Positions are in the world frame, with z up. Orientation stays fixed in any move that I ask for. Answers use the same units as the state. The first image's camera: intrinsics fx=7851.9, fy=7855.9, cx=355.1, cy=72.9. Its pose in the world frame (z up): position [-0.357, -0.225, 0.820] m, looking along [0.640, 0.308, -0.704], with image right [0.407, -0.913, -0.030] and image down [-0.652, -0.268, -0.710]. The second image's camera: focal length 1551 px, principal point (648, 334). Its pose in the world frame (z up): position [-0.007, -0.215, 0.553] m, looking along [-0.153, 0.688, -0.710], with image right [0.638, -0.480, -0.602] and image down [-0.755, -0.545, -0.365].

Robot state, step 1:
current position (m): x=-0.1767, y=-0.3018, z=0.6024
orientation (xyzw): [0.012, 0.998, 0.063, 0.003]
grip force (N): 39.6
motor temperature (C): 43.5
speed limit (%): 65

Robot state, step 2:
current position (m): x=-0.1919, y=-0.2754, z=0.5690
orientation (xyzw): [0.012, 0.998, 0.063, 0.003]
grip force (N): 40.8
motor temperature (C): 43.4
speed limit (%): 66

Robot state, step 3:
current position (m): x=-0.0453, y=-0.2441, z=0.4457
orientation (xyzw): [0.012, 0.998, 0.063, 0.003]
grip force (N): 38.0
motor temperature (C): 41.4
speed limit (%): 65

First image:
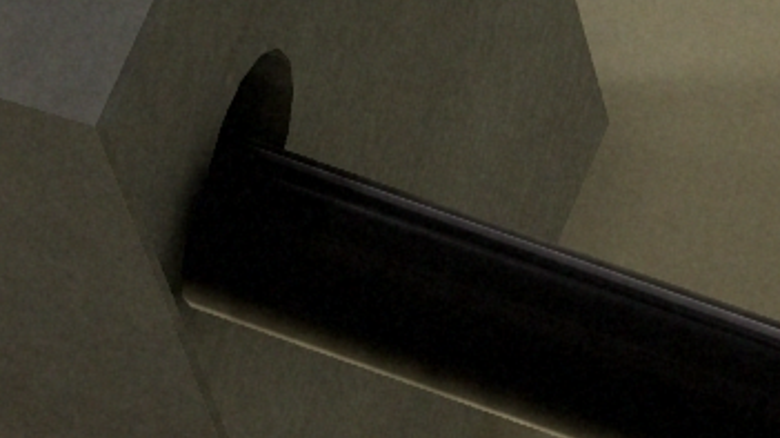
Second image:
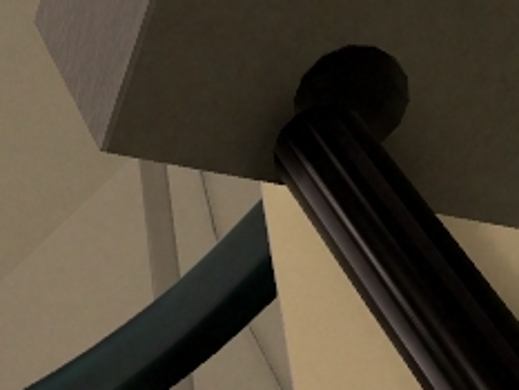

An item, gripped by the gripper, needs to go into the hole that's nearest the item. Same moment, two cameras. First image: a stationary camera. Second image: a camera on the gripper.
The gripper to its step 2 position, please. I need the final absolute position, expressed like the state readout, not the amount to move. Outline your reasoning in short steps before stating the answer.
Now at x=-0.0453, y=-0.2441, z=0.4457
Move by x=-0.1466, y=-0.0313, z=0.1233
x: -0.0453 - 0.1466 = -0.1919
y: -0.2441 - 0.0313 = -0.2754
z: 0.4457 + 0.1233 = 0.5690
Answer: x=-0.1919, y=-0.2754, z=0.5690
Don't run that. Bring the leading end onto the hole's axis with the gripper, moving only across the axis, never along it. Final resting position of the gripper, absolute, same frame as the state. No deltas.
x=-0.0388, y=-0.2441, z=0.4458
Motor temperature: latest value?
41.4 C
